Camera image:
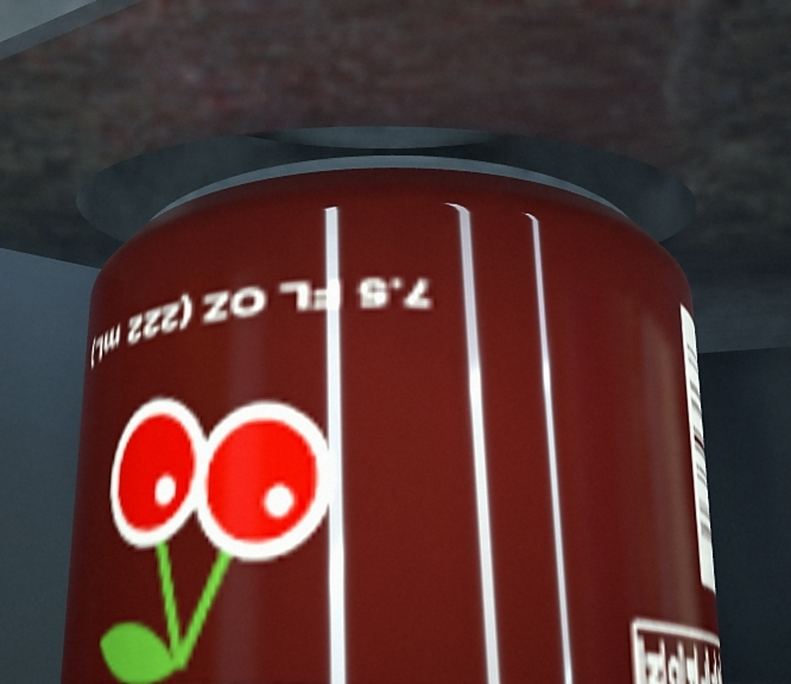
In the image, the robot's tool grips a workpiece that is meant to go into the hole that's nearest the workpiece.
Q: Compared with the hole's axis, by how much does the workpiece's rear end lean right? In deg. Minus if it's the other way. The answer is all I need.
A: 1
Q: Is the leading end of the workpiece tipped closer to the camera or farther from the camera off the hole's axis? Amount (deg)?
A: farther, 10°
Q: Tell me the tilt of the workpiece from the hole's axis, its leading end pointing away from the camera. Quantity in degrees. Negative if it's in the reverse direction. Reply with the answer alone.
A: 10
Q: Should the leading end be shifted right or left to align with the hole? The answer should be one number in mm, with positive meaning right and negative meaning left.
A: -0.6
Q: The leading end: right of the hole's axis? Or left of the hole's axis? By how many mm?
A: right, 0.6 mm
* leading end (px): (383,264)
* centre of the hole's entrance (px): (378,221)
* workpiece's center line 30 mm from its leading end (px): (383,563)
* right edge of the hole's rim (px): (687,224)
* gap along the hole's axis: 4.4 mm
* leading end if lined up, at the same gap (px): (377,263)
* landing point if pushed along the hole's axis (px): (384,221)
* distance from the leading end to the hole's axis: 0.7 mm
